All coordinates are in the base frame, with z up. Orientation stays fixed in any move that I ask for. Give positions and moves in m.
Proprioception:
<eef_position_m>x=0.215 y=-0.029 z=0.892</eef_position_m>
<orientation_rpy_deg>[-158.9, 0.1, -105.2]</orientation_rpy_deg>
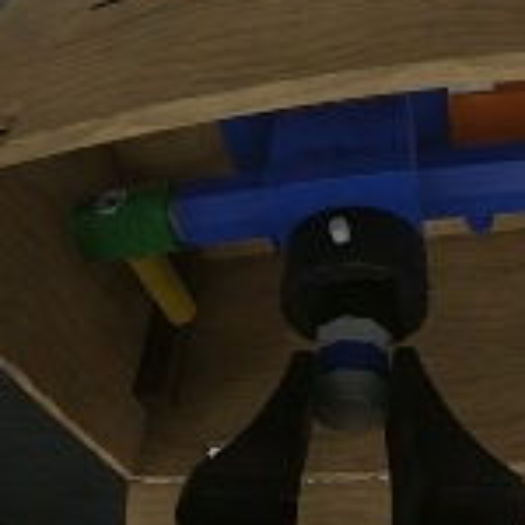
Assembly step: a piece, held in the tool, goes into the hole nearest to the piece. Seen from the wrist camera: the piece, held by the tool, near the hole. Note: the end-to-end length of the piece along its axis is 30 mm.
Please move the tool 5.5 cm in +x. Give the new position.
x=0.270 y=-0.029 z=0.892
